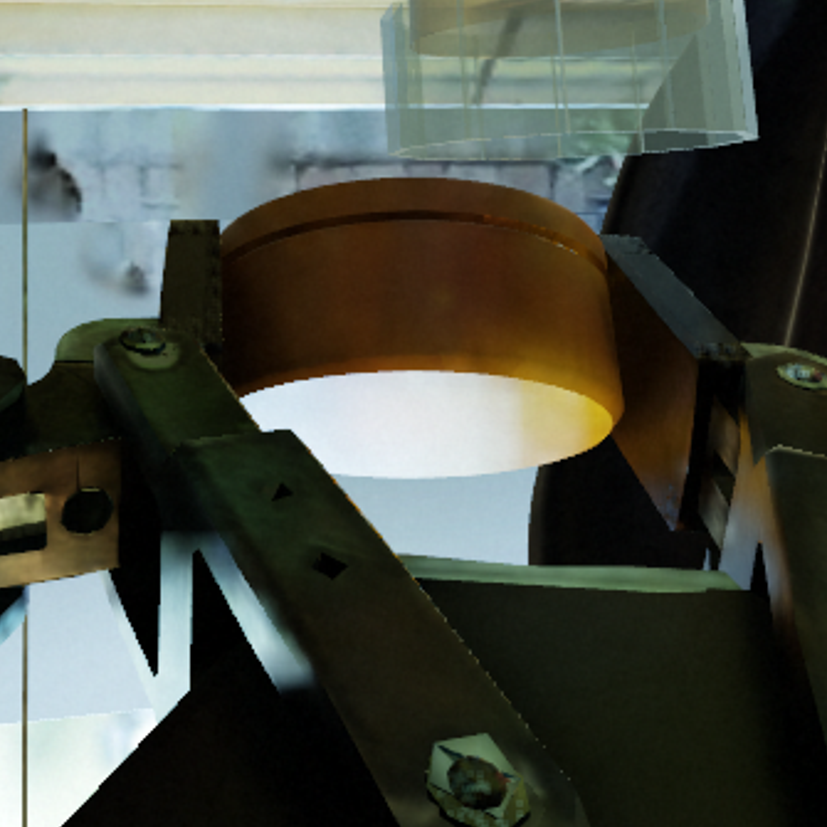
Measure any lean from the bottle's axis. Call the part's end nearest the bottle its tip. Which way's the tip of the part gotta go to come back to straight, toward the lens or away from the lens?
Toward

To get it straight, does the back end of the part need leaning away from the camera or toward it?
Away from the camera

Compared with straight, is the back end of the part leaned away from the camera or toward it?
Toward the camera

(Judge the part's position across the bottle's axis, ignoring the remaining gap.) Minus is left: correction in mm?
23.3 mm

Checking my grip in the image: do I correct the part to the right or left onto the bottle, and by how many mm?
Right, 23.3 mm

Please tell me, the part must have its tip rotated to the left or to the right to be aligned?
To the right.

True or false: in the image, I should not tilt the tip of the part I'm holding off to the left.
True

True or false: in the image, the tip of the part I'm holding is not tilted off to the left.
False
